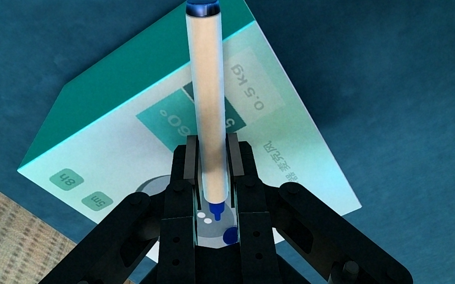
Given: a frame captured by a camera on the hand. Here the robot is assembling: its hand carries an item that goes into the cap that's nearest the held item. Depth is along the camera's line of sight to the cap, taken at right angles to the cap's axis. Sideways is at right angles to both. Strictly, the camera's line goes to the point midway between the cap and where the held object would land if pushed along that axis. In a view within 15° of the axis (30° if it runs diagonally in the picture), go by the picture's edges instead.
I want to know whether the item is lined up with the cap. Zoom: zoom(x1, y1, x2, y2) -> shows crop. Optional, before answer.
zoom(170, 170, 270, 270)
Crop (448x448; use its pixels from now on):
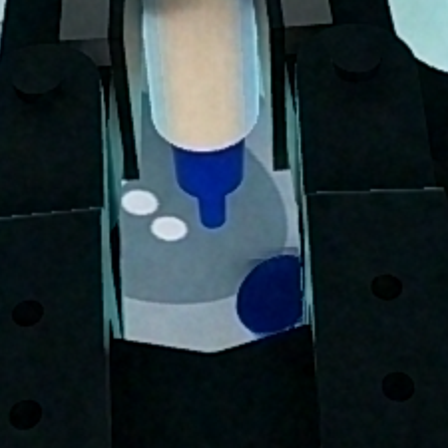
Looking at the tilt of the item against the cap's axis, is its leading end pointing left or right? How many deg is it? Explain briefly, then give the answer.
Leading end at (213, 217)
30 mm back along its center line: (202, 71)
If it were straight, that would be at (120, 92)
The difference has a component of 78.4 px right
At about 7.48 px/mm, that's 78.4 / 7.48 = 10.5 mm
Its tail end leans asin(10.5 / 30) = 20° that way, so its leading end points left
Final answer: Left, 20°
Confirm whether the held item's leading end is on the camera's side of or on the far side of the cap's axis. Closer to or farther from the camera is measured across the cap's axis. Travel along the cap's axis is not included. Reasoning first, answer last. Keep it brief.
Leading end at (213, 217), cap at (276, 293)
Gap along the axis ≈ 24.3 mm
Pushed straight in, it lands at (277, 304)
Its miss has a component of 9.2 px towards the camera
Scale that way ≈ 5.01 px/mm
Offset = 9.2 / 5.01 = 1.8 mm
Final answer: Camera's side
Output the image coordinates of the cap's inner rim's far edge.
(257, 267)
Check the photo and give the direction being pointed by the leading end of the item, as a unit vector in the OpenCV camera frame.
[0.03, 0.80, 0.60]
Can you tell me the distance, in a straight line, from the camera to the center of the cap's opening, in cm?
23.9 cm
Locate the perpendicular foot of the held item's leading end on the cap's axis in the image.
(212, 206)
